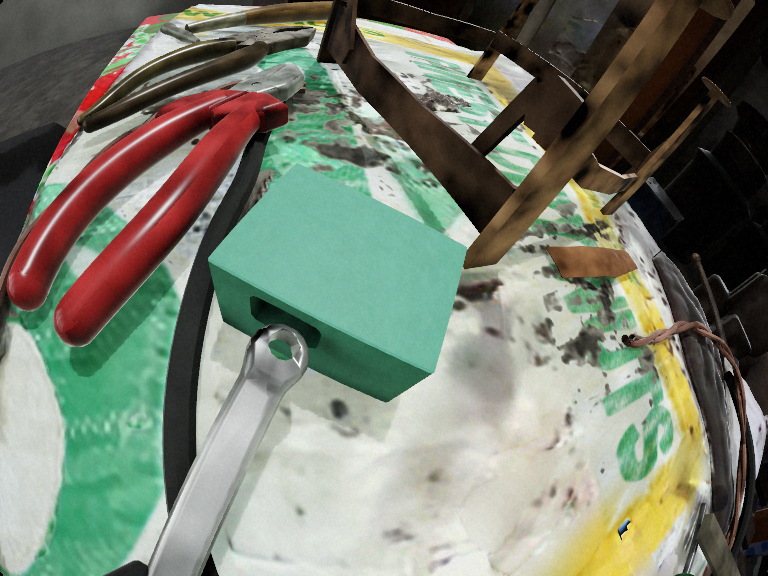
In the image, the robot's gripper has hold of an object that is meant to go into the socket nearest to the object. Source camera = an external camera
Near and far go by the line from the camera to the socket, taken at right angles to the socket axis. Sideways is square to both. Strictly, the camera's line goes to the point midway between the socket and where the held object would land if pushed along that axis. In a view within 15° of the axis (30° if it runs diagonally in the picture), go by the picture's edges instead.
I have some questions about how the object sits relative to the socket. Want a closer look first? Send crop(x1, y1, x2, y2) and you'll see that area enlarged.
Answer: crop(150, 220, 490, 560)
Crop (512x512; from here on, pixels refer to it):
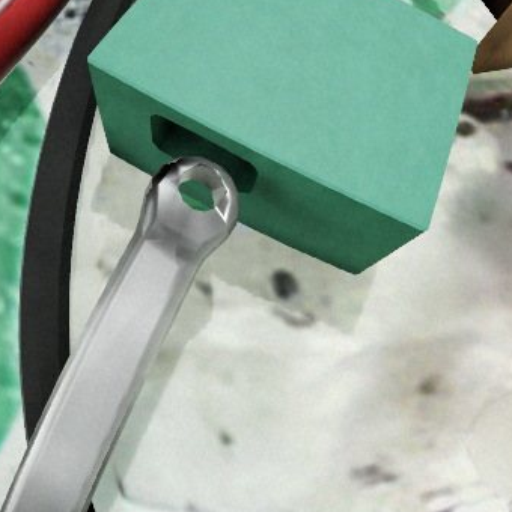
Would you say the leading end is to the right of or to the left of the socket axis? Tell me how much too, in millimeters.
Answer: 2.4 mm right
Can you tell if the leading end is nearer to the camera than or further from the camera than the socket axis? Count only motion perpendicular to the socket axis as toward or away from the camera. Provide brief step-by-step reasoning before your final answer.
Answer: Leading end at [212, 168], socket at [201, 156]
Gap along the axis ≈ 2.6 mm
Pushed straight in, it lands at [219, 154]
Its miss has a component of 10.9 px nearer to the camera
Scale that way ≈ 2.45 px/mm
Offset = 10.9 / 2.45 = 4.4 mm
Answer: Nearer
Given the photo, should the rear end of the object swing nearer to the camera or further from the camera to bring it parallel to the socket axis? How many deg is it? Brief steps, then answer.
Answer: If it were straight, the object would be seen about 68° from end-on
It's seen about 69° from end-on
Its rear end leans 69 - 68 = 1° further from the camera, so its leading end points nearer to the camera
Answer: 1 deg nearer
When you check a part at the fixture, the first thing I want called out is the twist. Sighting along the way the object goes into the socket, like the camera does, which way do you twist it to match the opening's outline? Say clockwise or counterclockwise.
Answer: counterclockwise
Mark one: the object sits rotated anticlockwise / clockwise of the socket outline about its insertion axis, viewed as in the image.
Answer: clockwise
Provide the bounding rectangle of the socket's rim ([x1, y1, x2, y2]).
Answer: [149, 108, 260, 197]
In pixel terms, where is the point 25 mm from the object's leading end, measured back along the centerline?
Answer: [134, 313]
